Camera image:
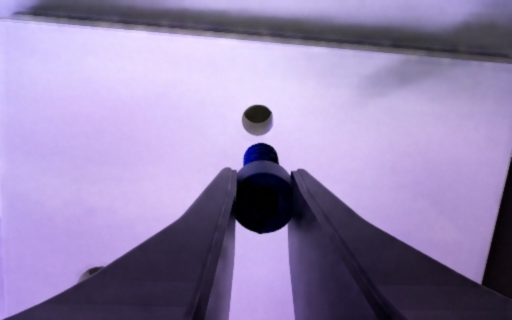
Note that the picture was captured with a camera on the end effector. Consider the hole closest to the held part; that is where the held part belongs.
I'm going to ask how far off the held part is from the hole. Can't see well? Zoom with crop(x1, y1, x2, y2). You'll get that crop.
crop(220, 100, 360, 240)
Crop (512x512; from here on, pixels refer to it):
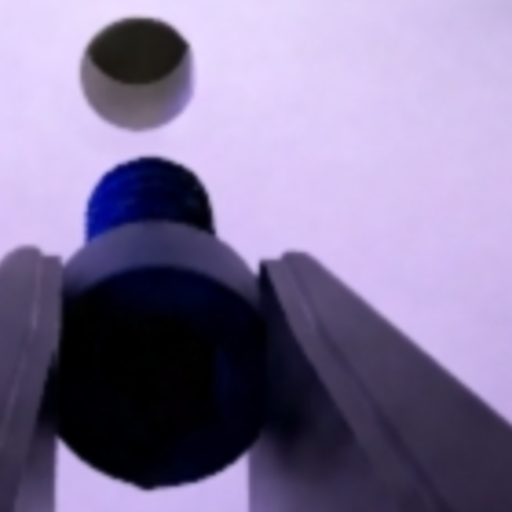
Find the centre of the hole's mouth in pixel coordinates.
(139, 74)
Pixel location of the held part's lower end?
(149, 214)
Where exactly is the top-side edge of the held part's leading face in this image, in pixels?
(149, 152)
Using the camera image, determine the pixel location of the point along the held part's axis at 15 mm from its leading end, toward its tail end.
(151, 295)
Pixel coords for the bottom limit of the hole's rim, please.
(139, 129)
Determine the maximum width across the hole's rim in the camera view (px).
115
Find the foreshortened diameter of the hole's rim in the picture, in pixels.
110
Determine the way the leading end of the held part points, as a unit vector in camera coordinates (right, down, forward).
[0.00, -0.32, 0.95]
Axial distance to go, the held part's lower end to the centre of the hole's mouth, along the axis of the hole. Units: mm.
Hard to tell from nearly end-on: probably 18 to 36 mm. A look from the side would settle it.
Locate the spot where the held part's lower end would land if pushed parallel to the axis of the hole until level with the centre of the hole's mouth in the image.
(142, 93)
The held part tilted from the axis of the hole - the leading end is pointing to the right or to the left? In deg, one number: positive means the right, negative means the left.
1
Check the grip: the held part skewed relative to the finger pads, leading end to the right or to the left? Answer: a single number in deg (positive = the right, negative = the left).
1
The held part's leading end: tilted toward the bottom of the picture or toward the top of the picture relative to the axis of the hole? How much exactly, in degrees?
0°
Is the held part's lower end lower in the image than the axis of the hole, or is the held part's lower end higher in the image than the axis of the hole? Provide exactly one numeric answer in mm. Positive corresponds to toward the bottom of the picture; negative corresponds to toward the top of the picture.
1.6
